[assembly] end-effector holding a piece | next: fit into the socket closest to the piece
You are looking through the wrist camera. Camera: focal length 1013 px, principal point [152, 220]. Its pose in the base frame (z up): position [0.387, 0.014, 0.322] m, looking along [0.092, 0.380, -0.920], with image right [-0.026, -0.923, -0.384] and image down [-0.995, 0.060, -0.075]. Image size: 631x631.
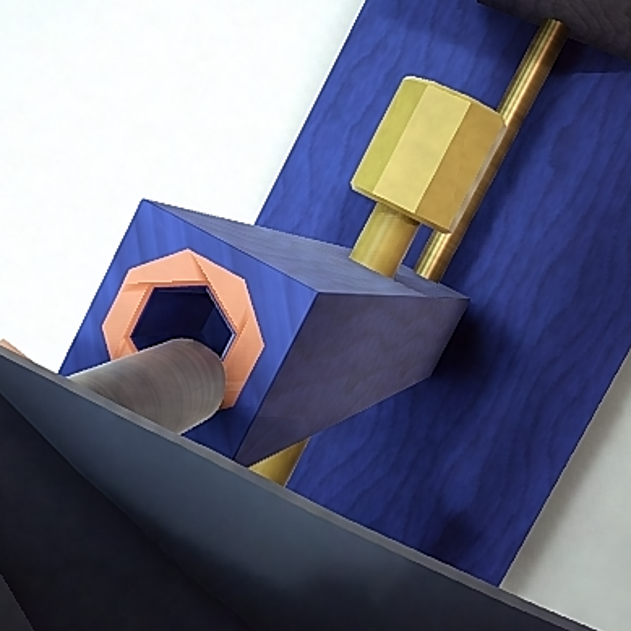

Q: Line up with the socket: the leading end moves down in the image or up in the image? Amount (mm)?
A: up, 5 mm
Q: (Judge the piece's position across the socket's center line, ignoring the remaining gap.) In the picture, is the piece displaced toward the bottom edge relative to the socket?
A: Yes
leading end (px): [201, 373]
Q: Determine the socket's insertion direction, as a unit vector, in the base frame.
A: [0.00, 0.00, -1.00]
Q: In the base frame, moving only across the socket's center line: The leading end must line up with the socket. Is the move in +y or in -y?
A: +y
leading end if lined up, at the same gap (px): [173, 336]
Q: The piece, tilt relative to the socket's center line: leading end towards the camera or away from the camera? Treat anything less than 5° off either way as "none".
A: none
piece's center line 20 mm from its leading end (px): [127, 407]
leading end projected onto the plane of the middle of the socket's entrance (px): [207, 372]
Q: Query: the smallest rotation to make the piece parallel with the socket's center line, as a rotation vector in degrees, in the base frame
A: [3, 6, 0]
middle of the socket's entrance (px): [180, 335]
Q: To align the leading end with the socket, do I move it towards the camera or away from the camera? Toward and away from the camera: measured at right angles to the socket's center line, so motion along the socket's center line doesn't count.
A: away
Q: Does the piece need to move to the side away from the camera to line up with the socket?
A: Yes
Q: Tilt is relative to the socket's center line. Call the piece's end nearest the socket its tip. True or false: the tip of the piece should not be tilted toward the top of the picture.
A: True
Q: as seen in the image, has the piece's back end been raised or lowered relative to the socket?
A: it's been lowered.
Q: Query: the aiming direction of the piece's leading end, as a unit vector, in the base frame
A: [0.11, -0.05, -0.99]
